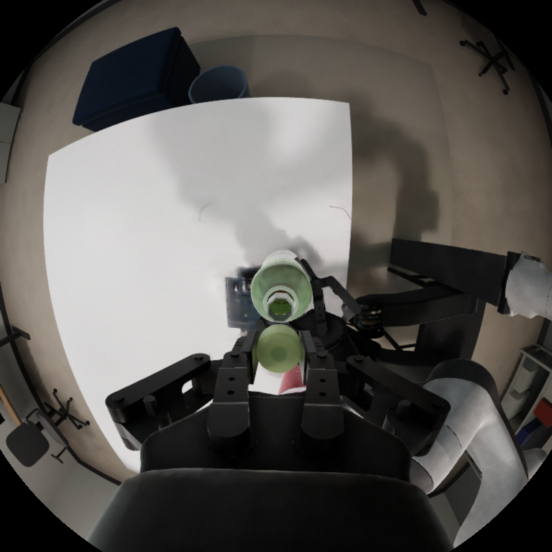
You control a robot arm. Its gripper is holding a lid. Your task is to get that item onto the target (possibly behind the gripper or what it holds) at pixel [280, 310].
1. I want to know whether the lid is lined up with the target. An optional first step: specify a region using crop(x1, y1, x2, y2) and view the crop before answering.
crop(250, 270, 360, 380)
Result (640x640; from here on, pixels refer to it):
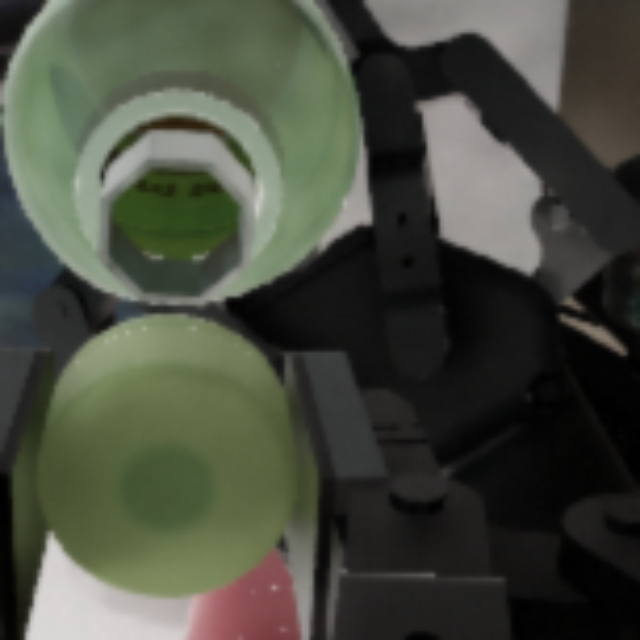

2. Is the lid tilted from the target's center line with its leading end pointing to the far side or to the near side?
Far side

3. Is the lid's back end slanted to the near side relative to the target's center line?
Yes

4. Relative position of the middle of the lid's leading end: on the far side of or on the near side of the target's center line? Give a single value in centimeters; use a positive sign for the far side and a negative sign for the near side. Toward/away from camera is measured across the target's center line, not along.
1.1
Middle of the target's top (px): (176, 234)
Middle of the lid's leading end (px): (169, 429)
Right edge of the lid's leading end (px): (289, 433)
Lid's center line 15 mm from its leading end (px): (167, 478)
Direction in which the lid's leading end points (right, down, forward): [0.03, -0.07, 1.00]
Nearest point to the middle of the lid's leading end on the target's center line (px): (171, 344)
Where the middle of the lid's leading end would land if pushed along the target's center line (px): (174, 306)
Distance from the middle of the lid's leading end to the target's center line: 1.1 cm
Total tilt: 8 degrees
